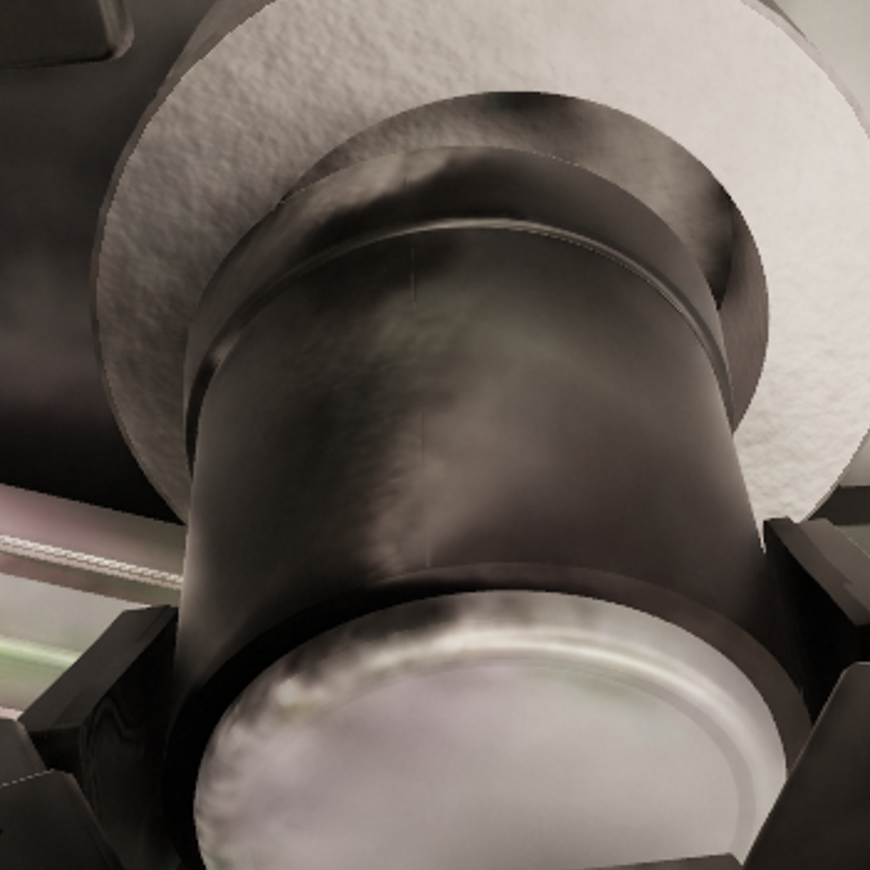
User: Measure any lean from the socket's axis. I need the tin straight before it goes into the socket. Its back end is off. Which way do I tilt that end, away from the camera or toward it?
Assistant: Toward the camera.
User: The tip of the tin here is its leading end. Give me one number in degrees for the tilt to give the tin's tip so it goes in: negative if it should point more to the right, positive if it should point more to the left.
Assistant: -2°
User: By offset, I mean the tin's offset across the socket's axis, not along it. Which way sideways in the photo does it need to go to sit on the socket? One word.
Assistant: right
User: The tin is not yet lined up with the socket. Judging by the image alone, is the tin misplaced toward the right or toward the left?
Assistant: Toward the left
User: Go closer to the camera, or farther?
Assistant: Closer.
